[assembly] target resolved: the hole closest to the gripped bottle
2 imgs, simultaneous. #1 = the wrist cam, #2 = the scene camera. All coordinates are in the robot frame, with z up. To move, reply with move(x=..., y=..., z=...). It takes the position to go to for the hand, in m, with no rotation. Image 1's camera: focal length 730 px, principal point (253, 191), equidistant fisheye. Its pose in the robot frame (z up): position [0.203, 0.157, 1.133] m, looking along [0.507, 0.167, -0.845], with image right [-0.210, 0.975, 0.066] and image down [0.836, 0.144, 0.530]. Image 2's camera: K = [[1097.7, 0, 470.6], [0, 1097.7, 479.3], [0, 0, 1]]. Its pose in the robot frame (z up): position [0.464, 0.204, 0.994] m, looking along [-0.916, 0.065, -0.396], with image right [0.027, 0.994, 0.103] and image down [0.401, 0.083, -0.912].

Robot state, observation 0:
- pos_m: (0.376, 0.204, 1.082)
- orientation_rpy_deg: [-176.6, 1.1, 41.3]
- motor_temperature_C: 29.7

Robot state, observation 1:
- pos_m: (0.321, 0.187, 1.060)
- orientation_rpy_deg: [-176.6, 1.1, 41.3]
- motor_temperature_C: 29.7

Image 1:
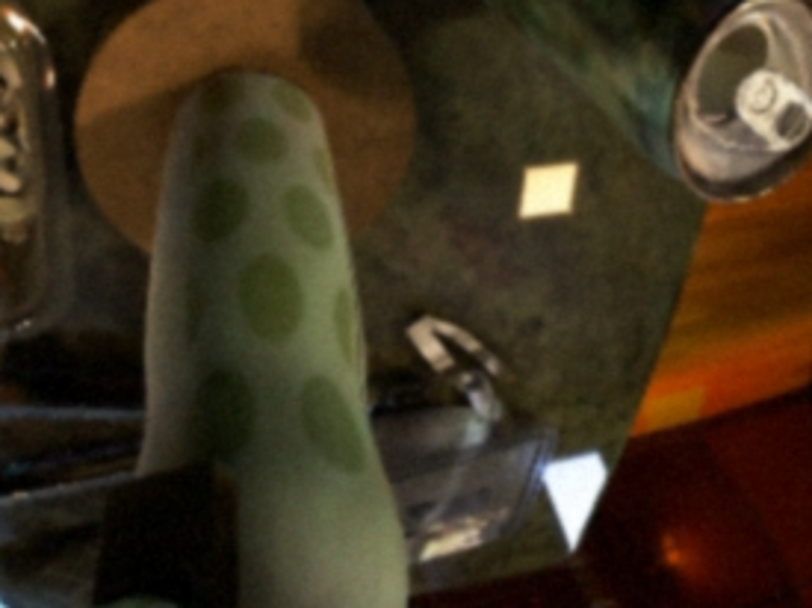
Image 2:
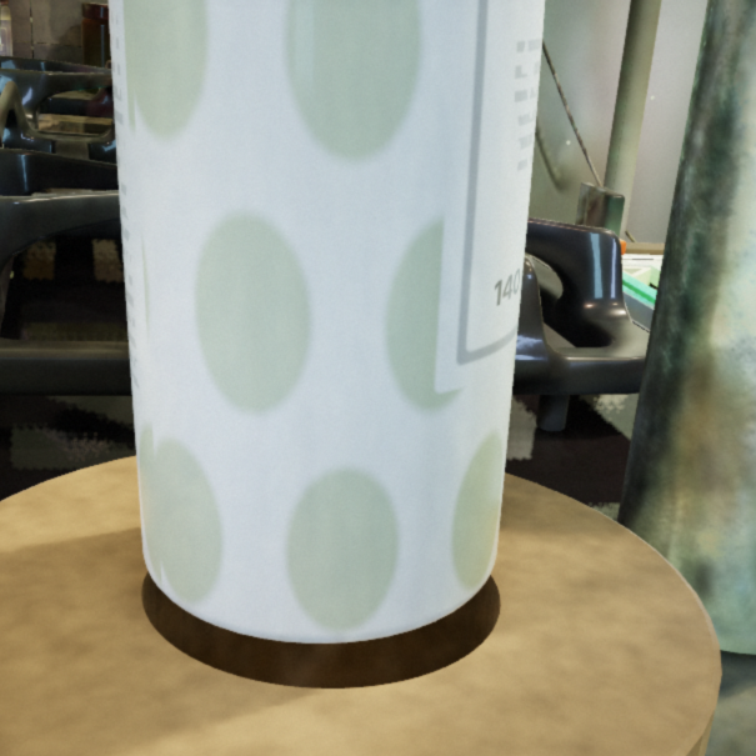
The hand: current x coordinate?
0.321 m
